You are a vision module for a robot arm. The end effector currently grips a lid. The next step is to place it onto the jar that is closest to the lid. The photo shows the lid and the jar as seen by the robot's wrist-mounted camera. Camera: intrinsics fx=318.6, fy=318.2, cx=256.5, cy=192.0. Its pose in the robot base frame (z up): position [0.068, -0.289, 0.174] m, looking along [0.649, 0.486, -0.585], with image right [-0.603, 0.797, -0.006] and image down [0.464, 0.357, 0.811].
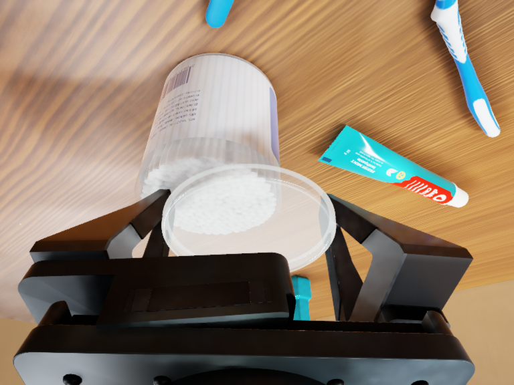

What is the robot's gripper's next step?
Swing the lid's rear end 7 degrees away from the viewer, pivoting on its leading end. Shift the lid 20.5 mm to the left and 8.1 mm away from the viewer. Then slide it straight on.
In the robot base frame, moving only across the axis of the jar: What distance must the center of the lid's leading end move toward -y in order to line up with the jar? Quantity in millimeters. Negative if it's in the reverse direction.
+13.4
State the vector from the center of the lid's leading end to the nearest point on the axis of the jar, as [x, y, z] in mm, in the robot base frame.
[17.5, -13.4, 0.0]
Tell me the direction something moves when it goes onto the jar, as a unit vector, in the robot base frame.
[0.00, 0.00, -1.00]
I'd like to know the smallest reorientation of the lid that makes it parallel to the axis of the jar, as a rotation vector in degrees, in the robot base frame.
[-4, 6, 0]
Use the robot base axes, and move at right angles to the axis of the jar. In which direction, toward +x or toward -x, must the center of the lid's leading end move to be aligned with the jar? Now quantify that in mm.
+x, 17.5 mm
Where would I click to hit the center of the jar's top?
(209, 203)
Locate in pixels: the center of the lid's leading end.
(249, 226)
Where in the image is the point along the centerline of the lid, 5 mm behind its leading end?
(249, 235)
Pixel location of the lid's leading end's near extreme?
(258, 163)
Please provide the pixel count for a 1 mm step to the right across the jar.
1.9
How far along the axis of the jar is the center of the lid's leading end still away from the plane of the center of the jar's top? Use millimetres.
16.9 mm
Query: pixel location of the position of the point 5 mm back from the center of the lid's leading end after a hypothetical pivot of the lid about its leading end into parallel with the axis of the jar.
(249, 235)
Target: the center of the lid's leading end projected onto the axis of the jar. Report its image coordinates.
(206, 232)
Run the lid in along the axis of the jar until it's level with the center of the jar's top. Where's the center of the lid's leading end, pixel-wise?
(250, 197)
